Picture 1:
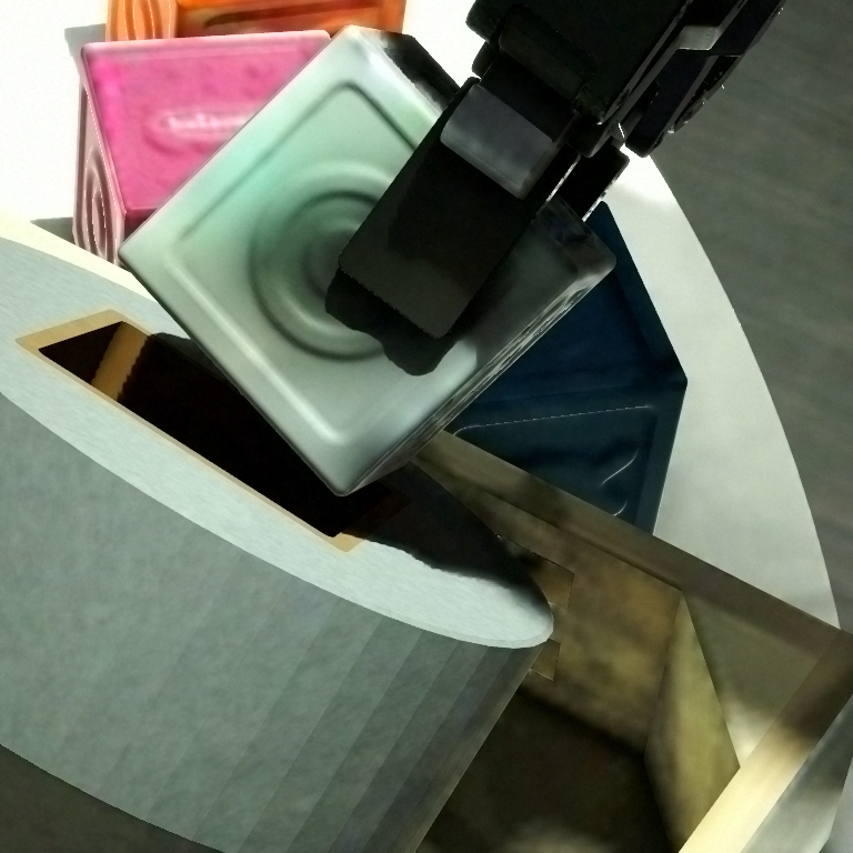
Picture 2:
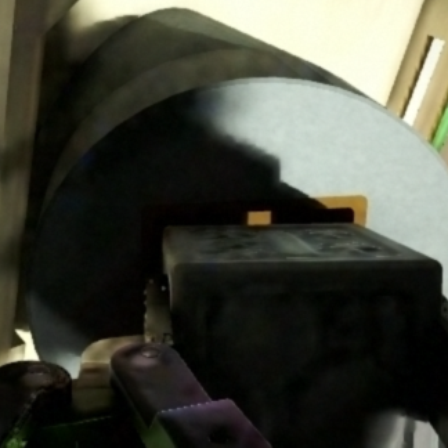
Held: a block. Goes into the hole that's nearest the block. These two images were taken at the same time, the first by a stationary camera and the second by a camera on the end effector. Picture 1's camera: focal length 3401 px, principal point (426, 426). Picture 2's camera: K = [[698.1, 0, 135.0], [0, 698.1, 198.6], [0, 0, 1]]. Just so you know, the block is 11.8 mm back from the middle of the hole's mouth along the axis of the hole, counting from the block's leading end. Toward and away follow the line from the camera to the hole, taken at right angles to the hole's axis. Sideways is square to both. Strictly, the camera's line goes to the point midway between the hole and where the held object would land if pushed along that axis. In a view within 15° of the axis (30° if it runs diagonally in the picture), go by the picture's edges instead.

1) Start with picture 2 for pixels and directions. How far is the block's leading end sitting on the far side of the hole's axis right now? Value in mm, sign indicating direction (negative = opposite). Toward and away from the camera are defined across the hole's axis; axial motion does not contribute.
-1
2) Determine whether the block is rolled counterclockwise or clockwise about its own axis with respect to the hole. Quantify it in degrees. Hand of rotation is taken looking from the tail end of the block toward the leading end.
1 deg clockwise
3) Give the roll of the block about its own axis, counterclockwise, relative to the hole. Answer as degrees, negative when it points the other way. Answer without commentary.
-1
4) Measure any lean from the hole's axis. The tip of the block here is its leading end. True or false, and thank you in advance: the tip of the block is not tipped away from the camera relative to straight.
False
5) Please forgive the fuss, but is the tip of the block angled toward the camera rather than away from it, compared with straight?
No
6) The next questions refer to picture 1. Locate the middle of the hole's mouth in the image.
(222, 423)
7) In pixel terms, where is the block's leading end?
(260, 366)
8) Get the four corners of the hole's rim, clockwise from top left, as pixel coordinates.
(35, 349), (123, 320), (394, 491), (331, 539)
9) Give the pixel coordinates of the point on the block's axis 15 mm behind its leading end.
(324, 305)
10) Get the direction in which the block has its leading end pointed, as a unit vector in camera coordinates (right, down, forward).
[-0.72, 0.67, 0.18]
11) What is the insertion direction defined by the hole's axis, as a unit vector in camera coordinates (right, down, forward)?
[-0.51, 0.84, 0.19]
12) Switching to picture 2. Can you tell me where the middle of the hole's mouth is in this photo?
(252, 302)
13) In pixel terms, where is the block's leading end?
(260, 321)
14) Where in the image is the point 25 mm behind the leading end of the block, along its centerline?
(278, 351)
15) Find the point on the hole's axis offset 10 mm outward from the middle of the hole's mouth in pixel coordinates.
(258, 320)
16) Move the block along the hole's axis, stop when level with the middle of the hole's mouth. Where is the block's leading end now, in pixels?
(252, 300)
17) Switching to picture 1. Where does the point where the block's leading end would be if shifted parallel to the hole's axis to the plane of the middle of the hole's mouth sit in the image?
(225, 426)
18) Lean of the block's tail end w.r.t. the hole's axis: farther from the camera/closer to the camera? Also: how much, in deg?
1 deg closer
